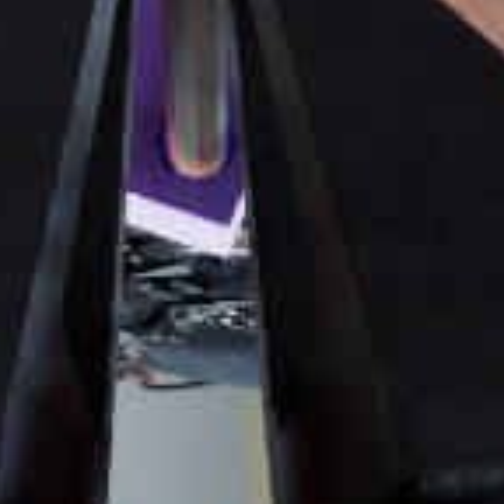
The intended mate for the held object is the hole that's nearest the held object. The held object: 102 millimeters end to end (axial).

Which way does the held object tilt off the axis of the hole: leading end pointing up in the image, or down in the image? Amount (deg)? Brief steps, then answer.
Leading end at (197, 157)
30 mm back along its center line: (193, 30)
If it were straight, that would be at (193, 104)
The difference has a component of 78.1 px up in the image
At about 7.72 px/mm, that's 78.1 / 7.72 = 10.1 mm
Its rear end leans asin(10.1 / 30) = 20° that way, so its leading end points down in the image
Answer: down, 20°
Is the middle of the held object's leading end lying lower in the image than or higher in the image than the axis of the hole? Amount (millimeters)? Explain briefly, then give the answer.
Leading end at (197, 157), hole at (196, 143)
Gap along the axis ≈ 3.5 mm
Pushed straight in, it lands at (198, 162)
Its miss has a component of 18.7 px down in the image
Scale that way ≈ 6.43 px/mm
Offset = 18.7 / 6.43 = 2.9 mm
Answer: lower, 2.9 mm
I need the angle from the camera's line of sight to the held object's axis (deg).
32°
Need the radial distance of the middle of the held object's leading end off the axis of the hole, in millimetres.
2.9 mm
